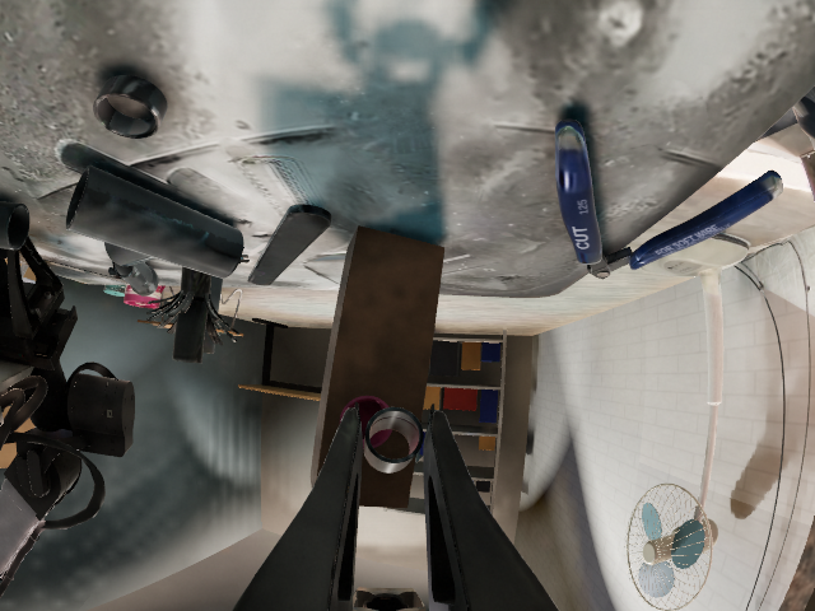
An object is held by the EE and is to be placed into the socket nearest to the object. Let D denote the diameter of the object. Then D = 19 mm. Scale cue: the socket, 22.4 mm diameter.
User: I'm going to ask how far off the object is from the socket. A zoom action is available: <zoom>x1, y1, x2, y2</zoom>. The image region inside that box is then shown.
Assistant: <zoom>310, 380, 470, 540</zoom>
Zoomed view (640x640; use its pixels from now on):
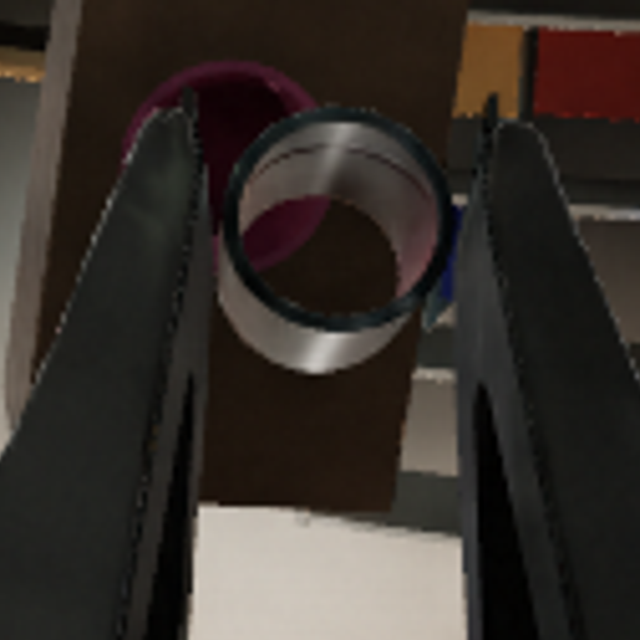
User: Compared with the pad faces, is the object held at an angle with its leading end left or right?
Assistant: Left
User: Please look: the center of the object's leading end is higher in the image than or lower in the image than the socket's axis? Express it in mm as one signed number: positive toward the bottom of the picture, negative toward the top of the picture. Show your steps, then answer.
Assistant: Leading end at x=314, y=276, socket at x=229, y=169
Gap along the axis ≈ 25.9 mm
Pushed straight in, it lands at x=257, y=221
Its miss has a component of 53.2 px toward the bottom of the picture
Scale that way ≈ 8.52 px/mm
Offset = 53.2 / 8.52 = 6.2 mm
Answer: 6.2
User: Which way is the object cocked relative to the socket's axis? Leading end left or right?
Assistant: Right
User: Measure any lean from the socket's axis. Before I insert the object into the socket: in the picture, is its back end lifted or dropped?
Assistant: Lifted
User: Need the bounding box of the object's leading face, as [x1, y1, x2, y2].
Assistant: [216, 183, 412, 372]
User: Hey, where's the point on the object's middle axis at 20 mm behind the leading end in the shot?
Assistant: x=334, y=228
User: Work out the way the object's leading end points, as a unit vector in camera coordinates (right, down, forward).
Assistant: [-0.13, 0.57, 0.81]
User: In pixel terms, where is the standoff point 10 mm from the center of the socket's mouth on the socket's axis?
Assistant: x=247, y=186
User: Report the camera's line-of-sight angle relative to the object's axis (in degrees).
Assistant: 13 deg
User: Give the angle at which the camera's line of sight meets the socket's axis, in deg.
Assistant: 15 deg
